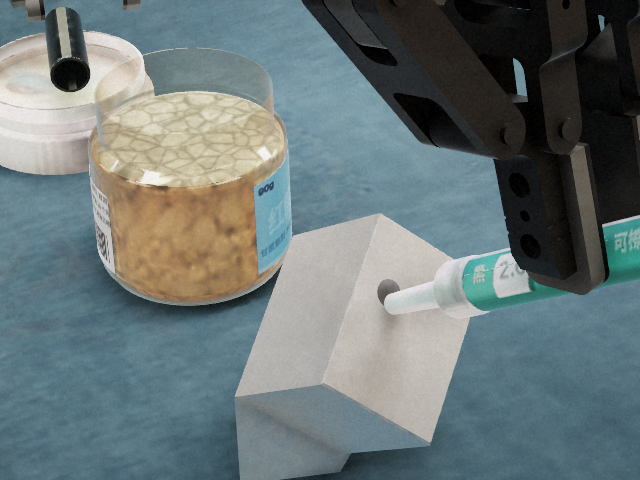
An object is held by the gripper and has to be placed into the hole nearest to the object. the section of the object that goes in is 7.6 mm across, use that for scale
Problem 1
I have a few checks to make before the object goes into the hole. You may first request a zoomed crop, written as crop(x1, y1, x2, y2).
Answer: crop(360, 250, 460, 350)
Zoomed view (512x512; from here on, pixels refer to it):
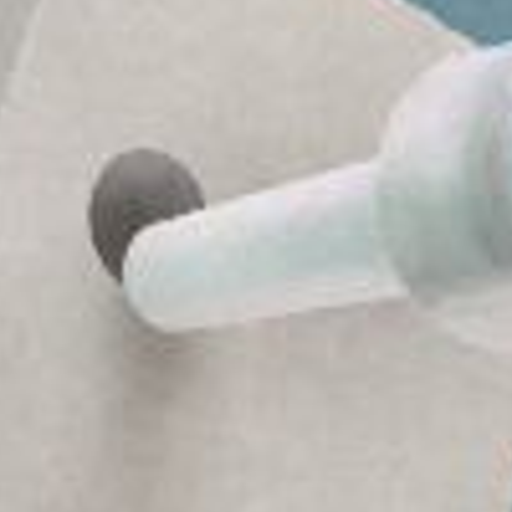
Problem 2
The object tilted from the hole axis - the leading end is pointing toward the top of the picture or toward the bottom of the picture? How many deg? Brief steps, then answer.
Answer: Leading end at (167, 277)
20 mm back along its center line: (381, 228)
If it were straight, that would be at (390, 234)
The difference has a component of 7.5 px toward the top of the picture
At about 18.7 px/mm, that's 7.5 / 18.7 = 0.4 mm
Its back end leans asin(0.4 / 20) = 1° that way, so its leading end points toward the bottom of the picture
=> Down, 1°
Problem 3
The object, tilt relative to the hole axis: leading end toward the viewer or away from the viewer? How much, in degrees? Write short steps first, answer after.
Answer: If it were straight, the object would be seen about 37° from end-on
It's seen about 36° from end-on
Its back end leans 37 - 36 = 1° toward the viewer, so its leading end points away from the viewer
=> Away, 1°
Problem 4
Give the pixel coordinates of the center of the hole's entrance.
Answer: (149, 222)
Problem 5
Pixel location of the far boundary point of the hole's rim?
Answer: (207, 211)
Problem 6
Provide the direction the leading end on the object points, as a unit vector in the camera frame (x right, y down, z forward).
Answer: [-0.54, 0.16, 0.83]
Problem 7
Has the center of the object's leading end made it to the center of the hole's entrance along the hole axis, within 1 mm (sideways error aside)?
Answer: Yes
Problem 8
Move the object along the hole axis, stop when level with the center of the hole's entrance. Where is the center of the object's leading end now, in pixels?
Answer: (158, 279)
